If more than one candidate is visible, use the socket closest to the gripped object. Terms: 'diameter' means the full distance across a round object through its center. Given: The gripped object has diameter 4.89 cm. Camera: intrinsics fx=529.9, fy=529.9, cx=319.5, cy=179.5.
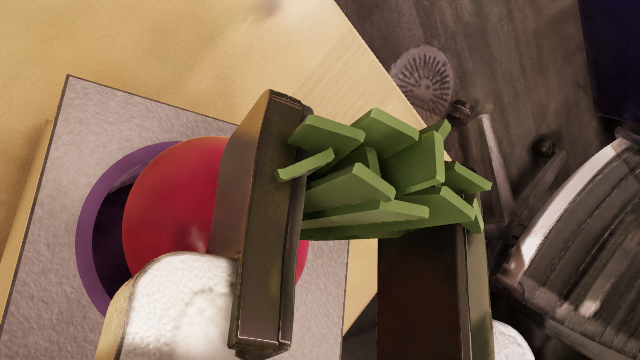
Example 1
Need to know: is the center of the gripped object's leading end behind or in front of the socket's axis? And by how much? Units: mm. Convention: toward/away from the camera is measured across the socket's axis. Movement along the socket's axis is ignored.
Behind, 3.2 mm
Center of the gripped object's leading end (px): x=222, y=230
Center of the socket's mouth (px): x=188, y=240
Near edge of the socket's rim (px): x=98, y=276
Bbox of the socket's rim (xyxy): [92, 154, 270, 333]
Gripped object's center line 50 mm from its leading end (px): x=324, y=193
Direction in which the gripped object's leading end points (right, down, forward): [-0.50, 0.21, 0.84]
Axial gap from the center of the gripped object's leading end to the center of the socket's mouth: 17.9 mm
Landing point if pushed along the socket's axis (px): x=200, y=239
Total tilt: 0.7°
